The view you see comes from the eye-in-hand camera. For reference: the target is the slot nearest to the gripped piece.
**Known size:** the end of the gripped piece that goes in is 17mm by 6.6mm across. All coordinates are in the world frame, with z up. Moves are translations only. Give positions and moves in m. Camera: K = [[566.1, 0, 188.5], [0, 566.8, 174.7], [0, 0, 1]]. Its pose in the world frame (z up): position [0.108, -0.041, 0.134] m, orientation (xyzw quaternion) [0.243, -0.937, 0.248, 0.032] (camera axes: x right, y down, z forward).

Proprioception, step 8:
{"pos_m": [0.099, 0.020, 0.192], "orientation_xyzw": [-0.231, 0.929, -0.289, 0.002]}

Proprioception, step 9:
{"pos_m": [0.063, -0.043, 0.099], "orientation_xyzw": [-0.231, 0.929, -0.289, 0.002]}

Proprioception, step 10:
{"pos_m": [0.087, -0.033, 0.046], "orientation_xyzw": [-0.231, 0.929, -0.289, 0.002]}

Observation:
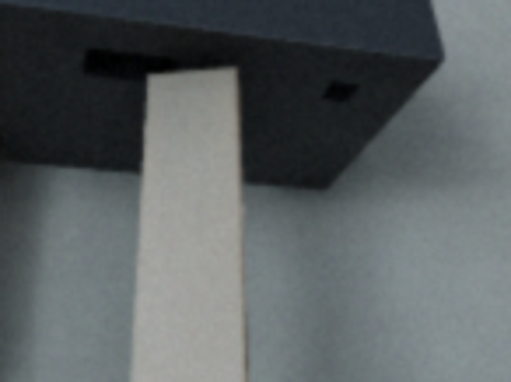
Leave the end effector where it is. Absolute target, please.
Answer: [0.087, -0.033, 0.046]

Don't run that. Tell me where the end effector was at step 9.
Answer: [0.063, -0.043, 0.099]

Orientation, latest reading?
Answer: [-0.231, 0.929, -0.289, 0.002]

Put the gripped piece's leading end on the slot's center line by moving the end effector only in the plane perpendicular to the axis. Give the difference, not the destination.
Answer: [0.011, 0.005, -0.002]
